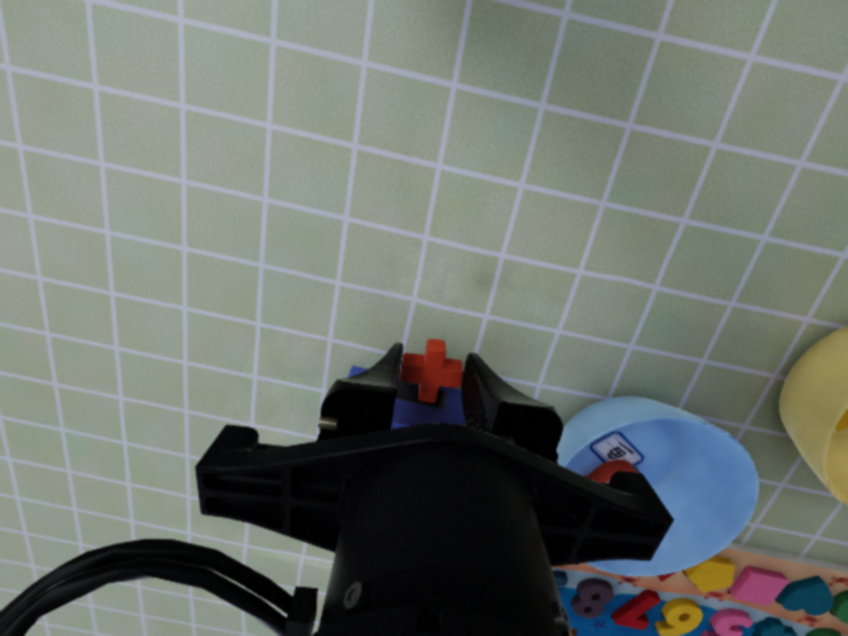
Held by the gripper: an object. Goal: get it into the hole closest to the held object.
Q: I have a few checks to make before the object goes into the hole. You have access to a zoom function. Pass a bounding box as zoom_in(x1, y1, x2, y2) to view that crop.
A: zoom_in(340, 330, 480, 470)
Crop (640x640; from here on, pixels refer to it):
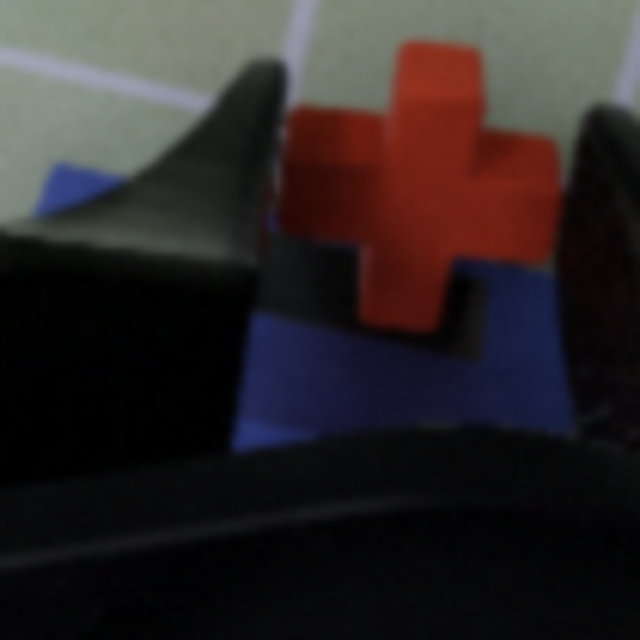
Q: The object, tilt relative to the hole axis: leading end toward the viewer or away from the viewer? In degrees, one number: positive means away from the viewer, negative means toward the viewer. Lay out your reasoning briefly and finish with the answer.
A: If it were straight, the object would be seen about 44° from end-on
It's seen about 53° from end-on
Its back end leans 53 - 44 = 9° away from the viewer, so its leading end points toward the viewer
Final answer: -9
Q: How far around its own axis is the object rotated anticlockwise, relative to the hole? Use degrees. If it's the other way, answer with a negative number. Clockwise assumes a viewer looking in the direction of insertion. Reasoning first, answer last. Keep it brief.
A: Across its leading end, its midline runs from (358, 295) to (437, 305)
Matched to the hole, that would run from (358, 293) to (437, 307)
So it's rolled about 4° anticlockwise
Final answer: 4
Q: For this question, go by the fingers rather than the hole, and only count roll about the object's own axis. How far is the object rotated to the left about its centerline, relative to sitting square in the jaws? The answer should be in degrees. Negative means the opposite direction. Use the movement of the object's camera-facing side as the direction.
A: 1
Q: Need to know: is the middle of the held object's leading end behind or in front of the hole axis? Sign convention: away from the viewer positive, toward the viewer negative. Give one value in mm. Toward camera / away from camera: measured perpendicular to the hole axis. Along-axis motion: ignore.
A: -3.7
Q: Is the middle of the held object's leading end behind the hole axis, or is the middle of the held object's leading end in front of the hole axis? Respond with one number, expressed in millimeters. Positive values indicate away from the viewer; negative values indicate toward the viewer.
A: -3.7
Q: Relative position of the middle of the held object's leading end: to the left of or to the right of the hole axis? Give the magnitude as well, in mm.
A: 6.8 mm right
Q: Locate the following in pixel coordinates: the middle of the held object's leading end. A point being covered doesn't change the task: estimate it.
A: (397, 300)
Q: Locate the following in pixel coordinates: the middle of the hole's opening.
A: (342, 288)
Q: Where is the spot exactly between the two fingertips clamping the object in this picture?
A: (421, 168)
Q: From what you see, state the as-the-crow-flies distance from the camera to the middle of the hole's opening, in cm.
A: 22.0 cm
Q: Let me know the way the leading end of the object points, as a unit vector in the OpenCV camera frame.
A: [-0.15, 0.89, 0.44]
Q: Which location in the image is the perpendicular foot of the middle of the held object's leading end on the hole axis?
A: (350, 262)
